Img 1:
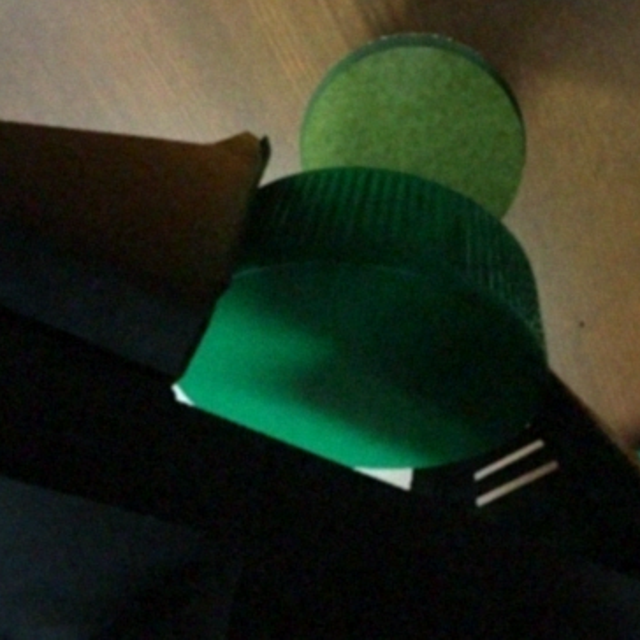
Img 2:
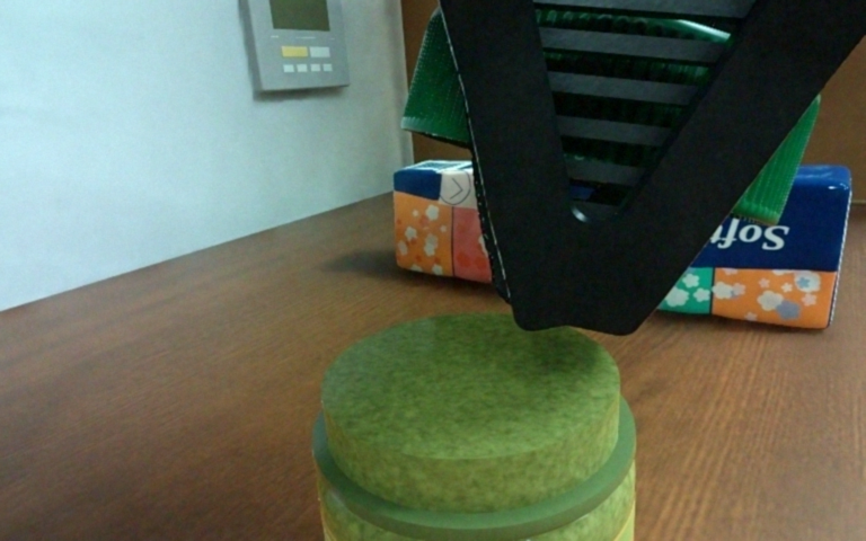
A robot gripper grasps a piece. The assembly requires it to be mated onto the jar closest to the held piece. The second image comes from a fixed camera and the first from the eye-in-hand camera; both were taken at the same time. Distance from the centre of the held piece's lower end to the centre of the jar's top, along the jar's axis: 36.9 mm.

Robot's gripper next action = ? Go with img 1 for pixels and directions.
Tilt the piece's tail end 2° right and 20° toward the camera, pivoting on its leading end. Shift the piece 8.1 mm right and 20.4 mm toward the camera. Then push it straight on.
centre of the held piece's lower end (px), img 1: [370, 300]
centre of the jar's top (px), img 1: [414, 164]
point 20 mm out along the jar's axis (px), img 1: [416, 185]
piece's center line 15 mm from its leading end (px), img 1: [360, 365]
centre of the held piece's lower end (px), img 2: [575, 175]
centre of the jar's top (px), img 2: [466, 366]
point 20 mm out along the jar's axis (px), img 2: [461, 273]
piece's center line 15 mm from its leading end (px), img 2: [601, 92]
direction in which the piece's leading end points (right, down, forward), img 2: [-0.25, 0.95, 0.20]
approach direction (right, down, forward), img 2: [0.07, 0.95, 0.32]
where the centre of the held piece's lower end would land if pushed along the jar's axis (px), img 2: [573, 356]
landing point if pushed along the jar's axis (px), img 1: [380, 233]
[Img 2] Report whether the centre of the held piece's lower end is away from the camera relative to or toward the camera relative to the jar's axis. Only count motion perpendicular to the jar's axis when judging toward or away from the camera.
away
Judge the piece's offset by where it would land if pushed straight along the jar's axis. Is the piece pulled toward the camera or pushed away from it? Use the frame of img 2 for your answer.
pushed
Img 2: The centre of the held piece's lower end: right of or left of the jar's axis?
right
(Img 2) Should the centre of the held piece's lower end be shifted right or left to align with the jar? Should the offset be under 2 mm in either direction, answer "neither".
left
